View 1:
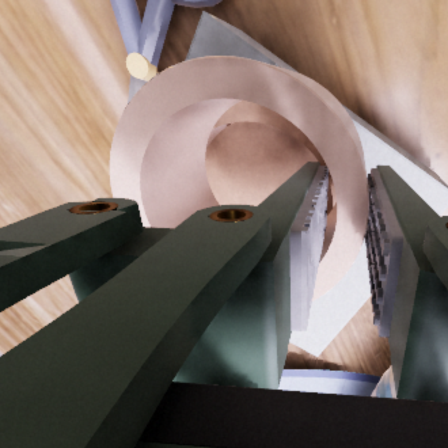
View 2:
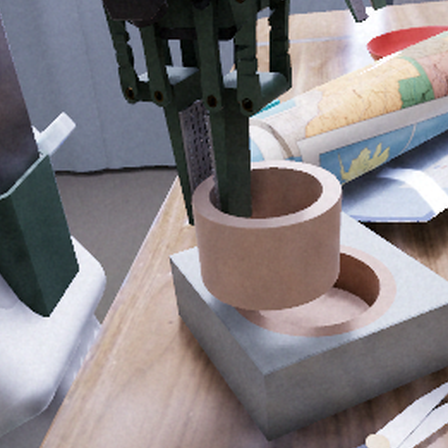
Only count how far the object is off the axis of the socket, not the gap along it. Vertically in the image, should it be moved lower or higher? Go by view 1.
Lower
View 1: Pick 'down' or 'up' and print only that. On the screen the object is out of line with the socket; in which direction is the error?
up
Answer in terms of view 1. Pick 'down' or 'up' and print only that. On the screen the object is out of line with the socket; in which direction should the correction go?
down
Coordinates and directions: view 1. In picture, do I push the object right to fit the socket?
No
